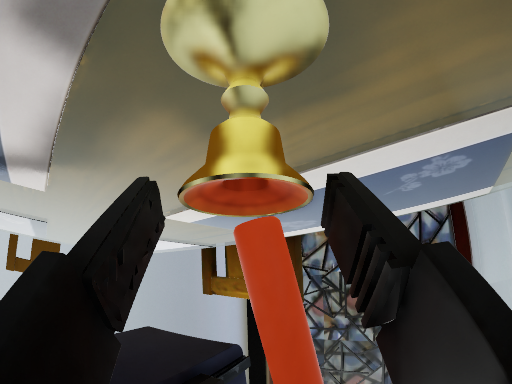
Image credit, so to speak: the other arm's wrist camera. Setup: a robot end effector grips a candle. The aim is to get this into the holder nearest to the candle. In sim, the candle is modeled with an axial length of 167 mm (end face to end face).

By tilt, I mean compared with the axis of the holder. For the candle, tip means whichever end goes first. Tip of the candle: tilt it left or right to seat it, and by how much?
Right by 13°
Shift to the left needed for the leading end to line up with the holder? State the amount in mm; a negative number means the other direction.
2.3
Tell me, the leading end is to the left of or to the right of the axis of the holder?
Right
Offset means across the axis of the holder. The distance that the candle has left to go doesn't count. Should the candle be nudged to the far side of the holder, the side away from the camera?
Yes
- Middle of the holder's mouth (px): (245, 202)
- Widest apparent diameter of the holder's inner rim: 120 px
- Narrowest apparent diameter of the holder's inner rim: 35 px
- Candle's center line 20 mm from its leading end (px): (277, 305)
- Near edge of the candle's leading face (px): (256, 218)
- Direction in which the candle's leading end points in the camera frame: [-0.25, -0.92, 0.31]
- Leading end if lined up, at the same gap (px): (246, 226)
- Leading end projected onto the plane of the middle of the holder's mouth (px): (255, 197)
